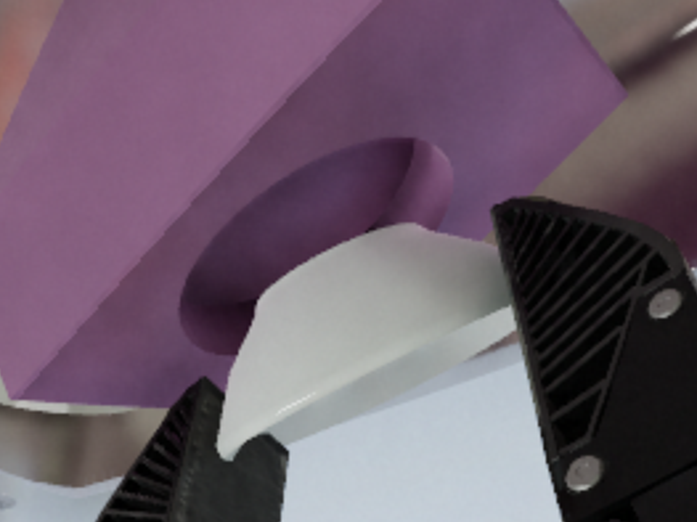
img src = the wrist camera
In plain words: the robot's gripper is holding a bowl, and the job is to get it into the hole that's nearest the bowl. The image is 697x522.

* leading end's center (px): (340, 270)
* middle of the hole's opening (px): (323, 256)
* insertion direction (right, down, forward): [-0.54, -0.66, 0.52]
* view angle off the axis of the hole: 62 degrees
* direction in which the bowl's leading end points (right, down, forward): [-0.45, -0.83, 0.33]
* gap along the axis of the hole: 6.0 mm
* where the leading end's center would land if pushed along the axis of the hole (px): (324, 248)
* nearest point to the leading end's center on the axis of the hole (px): (339, 279)
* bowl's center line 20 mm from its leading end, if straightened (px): (397, 350)
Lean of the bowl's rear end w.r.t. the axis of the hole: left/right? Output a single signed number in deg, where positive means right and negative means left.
-8
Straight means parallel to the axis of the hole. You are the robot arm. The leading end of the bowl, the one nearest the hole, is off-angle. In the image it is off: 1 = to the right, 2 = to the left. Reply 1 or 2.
1
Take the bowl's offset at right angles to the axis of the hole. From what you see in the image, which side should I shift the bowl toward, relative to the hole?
The left
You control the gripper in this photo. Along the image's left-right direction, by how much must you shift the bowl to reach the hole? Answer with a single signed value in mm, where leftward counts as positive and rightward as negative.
+1.2 mm
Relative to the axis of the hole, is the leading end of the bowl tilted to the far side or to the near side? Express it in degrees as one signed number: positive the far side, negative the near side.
-13
